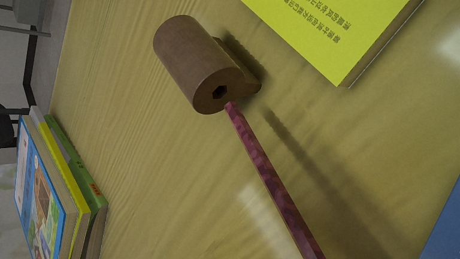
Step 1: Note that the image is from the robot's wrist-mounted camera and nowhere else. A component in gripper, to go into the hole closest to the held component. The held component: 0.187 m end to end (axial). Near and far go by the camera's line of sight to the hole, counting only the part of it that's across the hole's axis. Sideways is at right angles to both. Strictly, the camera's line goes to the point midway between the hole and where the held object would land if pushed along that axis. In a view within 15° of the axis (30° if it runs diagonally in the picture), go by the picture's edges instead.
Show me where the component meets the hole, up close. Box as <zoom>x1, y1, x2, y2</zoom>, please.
<zoom>180, 70, 280, 170</zoom>
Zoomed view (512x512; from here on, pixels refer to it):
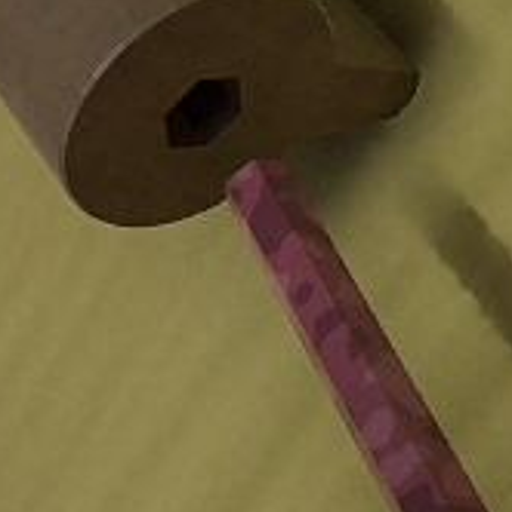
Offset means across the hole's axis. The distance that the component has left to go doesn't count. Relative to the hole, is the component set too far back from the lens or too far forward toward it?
Too far back from the lens, 2 mm.
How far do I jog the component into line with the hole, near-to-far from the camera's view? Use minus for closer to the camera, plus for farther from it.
-2 mm
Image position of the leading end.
(256, 184)
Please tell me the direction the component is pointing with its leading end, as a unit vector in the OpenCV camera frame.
[-0.37, -0.71, 0.59]
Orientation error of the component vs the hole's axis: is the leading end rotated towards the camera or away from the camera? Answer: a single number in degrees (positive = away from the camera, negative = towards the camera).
8
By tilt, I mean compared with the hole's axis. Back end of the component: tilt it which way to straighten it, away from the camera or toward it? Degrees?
Away from the camera, 8°
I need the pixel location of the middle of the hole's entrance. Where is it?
(203, 113)
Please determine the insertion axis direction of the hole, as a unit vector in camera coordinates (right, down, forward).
[-0.52, -0.70, 0.49]
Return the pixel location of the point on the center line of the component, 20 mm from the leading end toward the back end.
(340, 333)
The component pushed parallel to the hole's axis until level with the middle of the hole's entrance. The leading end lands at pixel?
(210, 126)
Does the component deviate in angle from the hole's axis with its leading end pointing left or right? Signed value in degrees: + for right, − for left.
7
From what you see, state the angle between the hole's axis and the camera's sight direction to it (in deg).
54
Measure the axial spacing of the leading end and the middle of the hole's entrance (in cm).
0.9
